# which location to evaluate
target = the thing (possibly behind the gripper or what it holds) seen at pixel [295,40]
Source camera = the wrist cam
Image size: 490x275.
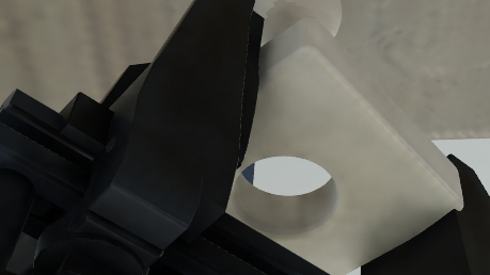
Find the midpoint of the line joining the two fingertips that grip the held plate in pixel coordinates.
[316, 124]

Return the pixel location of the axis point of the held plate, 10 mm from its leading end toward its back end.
[286, 198]

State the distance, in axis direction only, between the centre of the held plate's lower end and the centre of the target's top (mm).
33 mm

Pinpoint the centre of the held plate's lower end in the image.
[288, 158]

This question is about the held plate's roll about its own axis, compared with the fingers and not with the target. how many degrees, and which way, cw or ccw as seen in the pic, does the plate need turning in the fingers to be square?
9.2° ccw

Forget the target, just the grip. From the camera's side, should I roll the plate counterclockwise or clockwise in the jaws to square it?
counterclockwise

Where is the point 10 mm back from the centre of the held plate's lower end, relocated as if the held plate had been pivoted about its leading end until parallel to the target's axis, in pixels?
[287, 202]

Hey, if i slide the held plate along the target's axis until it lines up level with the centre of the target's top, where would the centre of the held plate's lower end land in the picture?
[292, 40]

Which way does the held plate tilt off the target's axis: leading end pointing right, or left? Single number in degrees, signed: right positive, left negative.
1.0

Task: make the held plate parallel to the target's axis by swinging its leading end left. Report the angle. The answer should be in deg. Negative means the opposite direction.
1.0

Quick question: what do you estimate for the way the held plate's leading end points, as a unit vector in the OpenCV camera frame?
[-0.03, -0.56, 0.83]

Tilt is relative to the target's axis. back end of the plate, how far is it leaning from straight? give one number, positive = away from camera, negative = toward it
-4.8°
